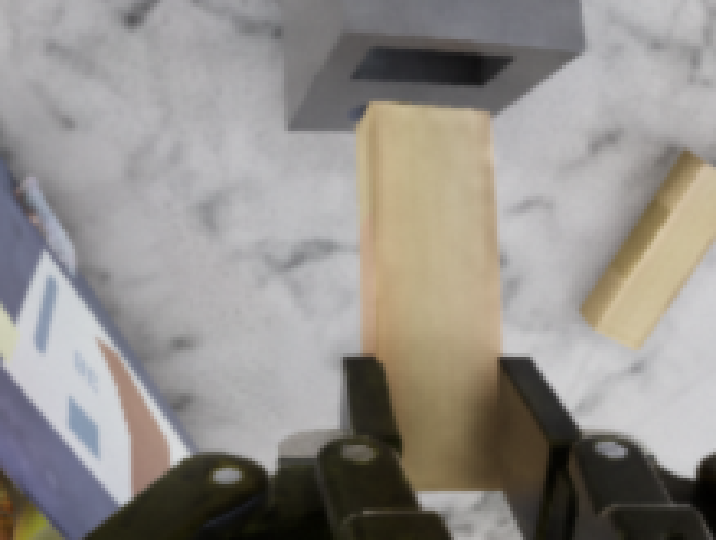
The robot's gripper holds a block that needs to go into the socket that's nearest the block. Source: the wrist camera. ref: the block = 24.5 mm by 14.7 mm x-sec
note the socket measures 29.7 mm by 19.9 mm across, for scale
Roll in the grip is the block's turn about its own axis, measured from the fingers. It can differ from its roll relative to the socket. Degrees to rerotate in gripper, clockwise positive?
-7°
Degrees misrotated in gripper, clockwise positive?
+7°
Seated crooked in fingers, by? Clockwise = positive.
+7°
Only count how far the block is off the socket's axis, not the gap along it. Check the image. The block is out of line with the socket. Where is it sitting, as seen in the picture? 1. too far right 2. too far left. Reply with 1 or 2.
2
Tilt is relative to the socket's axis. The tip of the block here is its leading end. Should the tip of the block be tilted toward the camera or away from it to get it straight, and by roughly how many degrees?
Toward the camera, 6°
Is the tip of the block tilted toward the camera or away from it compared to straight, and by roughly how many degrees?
Away from the camera, 6°
